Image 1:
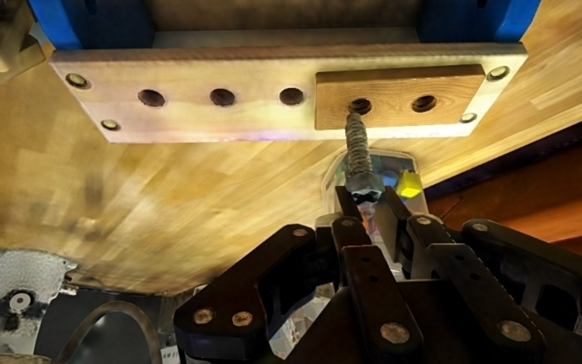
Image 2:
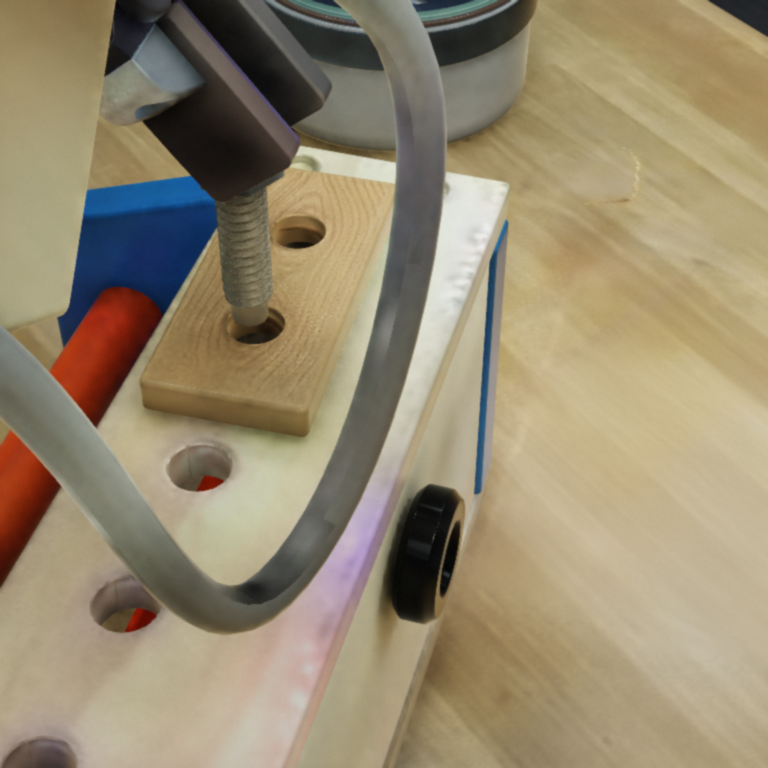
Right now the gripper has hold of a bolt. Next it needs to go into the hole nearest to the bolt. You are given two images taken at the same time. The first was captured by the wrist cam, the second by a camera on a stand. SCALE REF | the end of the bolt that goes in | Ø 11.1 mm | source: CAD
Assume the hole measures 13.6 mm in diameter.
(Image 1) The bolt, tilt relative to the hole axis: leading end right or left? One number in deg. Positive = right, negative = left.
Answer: 1
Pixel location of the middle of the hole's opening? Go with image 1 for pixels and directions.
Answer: (359, 107)
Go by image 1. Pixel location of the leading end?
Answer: (353, 117)
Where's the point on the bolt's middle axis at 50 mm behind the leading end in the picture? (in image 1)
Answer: (364, 196)
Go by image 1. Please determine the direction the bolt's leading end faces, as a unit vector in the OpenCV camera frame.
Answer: [-0.01, -0.87, 0.49]
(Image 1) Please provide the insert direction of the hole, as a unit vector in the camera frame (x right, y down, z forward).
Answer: [-0.03, -0.87, 0.49]
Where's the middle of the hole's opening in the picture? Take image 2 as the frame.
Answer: (255, 324)
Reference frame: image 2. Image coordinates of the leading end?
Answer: (250, 316)
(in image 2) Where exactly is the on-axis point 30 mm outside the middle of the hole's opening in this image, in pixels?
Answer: (247, 222)
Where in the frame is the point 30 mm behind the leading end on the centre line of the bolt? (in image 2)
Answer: (242, 213)
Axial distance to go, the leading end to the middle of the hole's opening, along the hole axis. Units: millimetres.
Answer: 6.1 mm
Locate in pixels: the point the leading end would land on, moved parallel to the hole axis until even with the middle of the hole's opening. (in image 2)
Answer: (251, 335)
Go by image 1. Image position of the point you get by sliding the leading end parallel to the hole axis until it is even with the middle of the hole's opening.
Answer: (352, 108)
